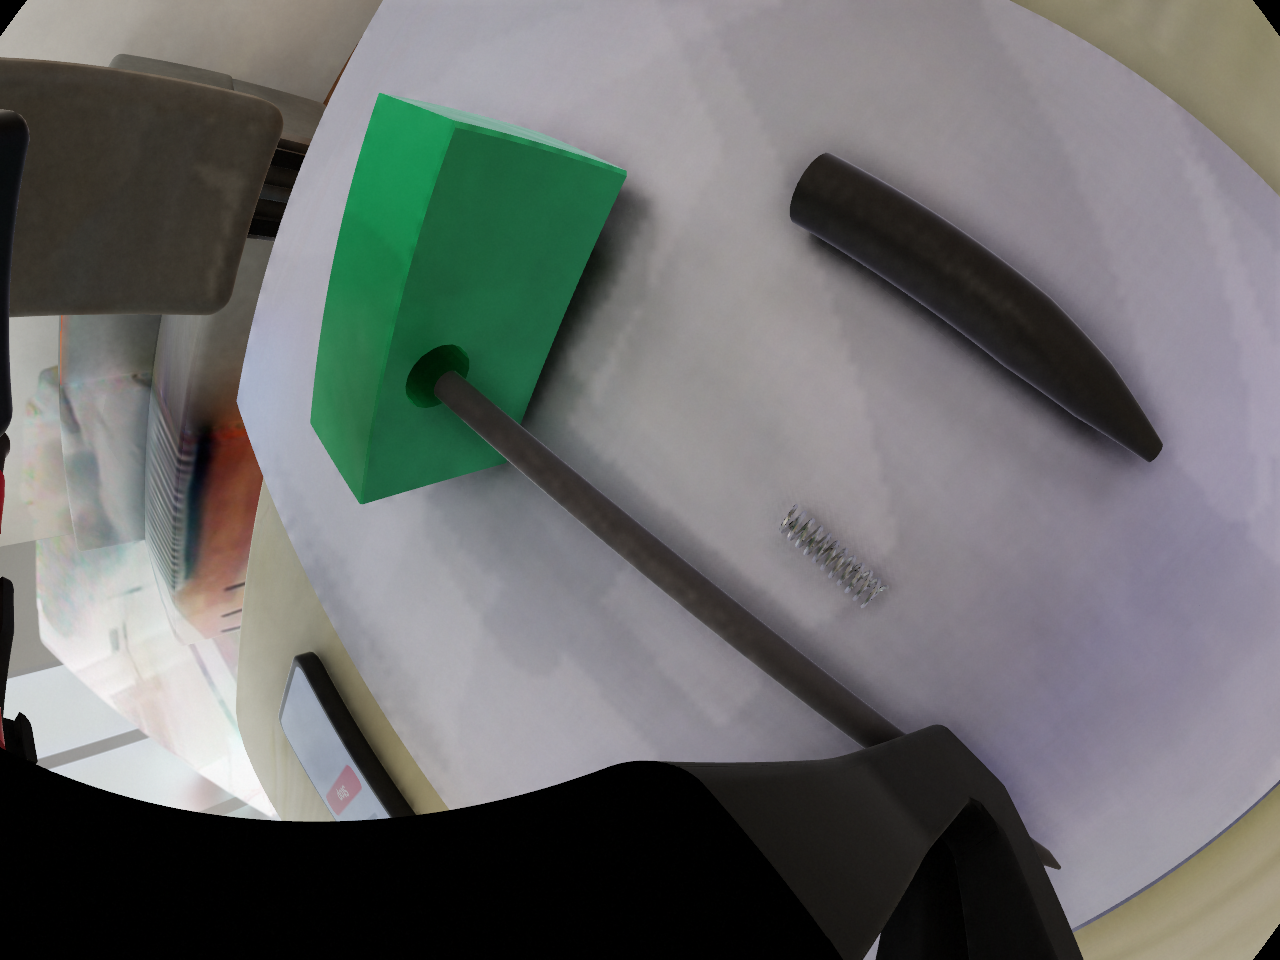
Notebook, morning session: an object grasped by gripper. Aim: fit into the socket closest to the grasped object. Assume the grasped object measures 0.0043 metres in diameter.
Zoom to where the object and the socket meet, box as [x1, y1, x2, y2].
[370, 270, 610, 510]
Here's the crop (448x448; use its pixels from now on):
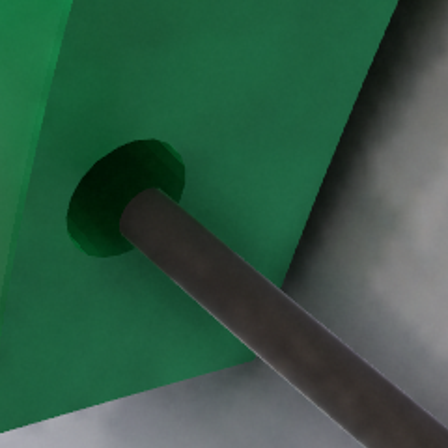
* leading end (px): [142, 213]
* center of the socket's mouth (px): [127, 199]
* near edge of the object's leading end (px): [131, 200]
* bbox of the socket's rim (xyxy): [66, 138, 185, 257]
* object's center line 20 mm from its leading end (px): [335, 378]
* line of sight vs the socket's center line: 47°
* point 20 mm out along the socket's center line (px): [288, 371]
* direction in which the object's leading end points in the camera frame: [-0.77, -0.61, 0.22]
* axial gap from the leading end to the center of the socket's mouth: 1.4 mm
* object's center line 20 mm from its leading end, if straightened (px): [307, 387]
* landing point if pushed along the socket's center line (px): [133, 202]
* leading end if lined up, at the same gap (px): [136, 210]

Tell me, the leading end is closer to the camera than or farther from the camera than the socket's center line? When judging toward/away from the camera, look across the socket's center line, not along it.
farther

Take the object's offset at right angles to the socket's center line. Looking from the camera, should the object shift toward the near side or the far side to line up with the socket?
Near side

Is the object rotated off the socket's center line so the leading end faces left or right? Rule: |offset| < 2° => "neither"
left

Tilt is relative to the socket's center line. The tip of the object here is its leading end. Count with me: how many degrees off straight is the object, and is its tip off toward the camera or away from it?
6 degrees, toward the camera.

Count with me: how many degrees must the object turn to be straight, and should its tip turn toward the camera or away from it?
6 degrees, away from the camera.
